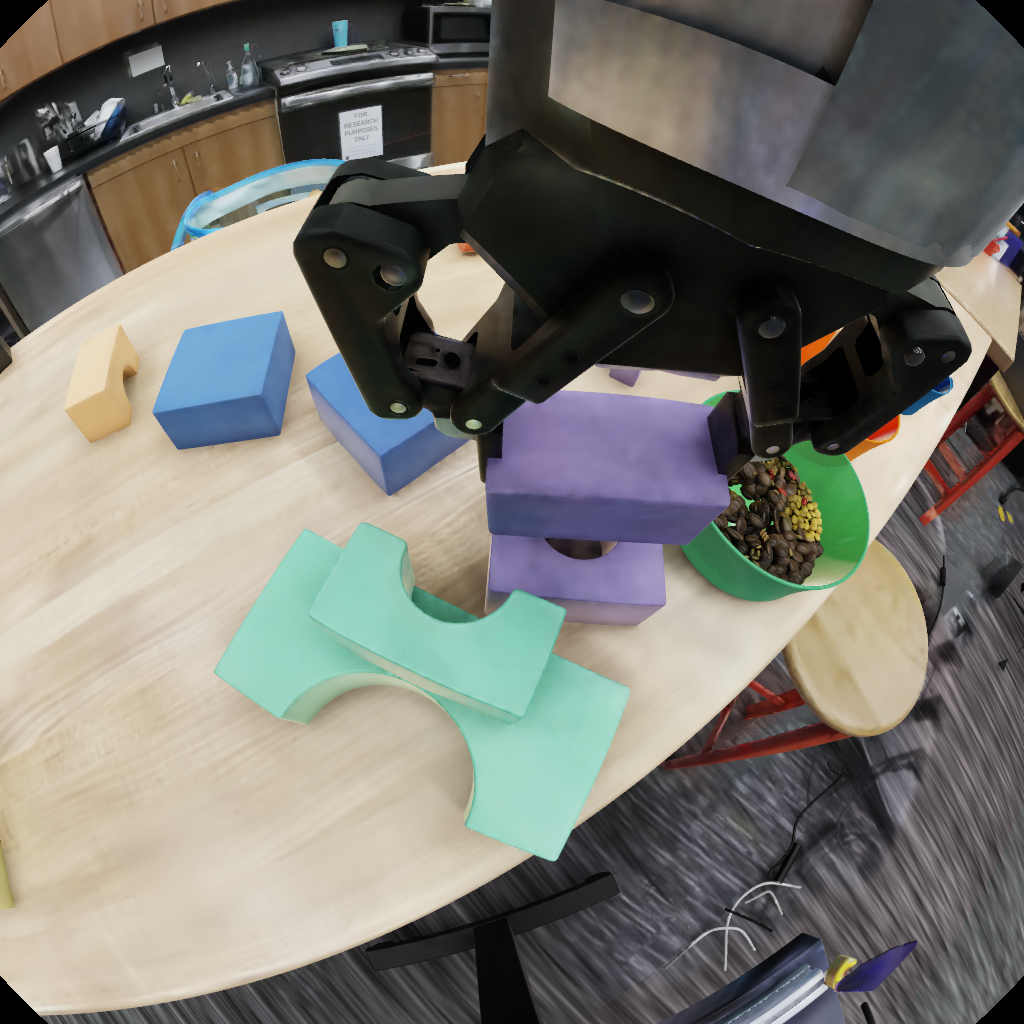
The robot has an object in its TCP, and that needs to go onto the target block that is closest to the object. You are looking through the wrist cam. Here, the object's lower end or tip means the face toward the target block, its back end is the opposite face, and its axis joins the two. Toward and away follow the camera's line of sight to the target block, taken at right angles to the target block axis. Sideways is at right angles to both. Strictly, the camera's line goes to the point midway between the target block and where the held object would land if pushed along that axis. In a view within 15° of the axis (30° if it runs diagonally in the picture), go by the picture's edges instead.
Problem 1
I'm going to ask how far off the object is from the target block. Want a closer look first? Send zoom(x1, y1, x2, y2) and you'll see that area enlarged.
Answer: zoom(370, 420, 710, 760)
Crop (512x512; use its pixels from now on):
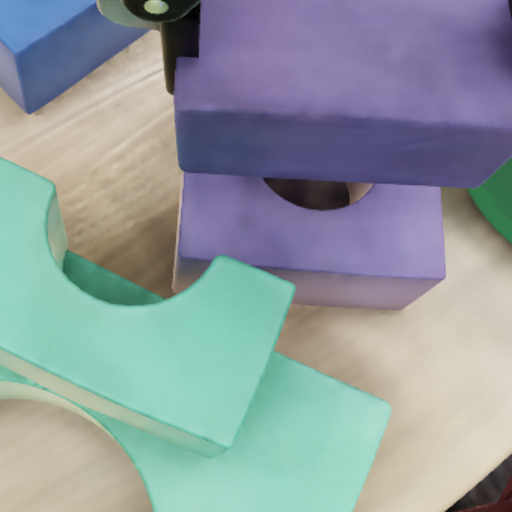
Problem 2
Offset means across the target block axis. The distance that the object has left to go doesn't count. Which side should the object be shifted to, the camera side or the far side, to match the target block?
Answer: The far side, 6.0 mm.
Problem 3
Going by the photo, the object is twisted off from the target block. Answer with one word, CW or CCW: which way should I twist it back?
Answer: CW
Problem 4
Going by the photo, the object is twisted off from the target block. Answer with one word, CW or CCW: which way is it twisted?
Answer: CCW
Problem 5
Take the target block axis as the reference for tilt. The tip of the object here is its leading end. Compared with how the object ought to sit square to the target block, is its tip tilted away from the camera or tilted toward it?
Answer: Away from the camera
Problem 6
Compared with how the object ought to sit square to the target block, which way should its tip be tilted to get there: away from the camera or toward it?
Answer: Toward it
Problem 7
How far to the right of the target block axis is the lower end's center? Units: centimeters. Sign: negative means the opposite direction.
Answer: -0.02
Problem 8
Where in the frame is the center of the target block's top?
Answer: (318, 147)
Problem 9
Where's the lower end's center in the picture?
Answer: (334, 110)
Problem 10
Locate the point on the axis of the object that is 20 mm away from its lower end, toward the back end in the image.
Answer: (351, 73)
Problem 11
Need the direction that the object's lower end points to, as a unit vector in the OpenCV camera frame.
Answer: [-0.04, 0.39, 0.92]
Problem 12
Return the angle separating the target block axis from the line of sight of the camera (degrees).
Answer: 31
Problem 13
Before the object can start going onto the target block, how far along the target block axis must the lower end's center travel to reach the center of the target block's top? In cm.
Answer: 2.99 cm
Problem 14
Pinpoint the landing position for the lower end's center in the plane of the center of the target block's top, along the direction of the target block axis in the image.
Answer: (309, 163)
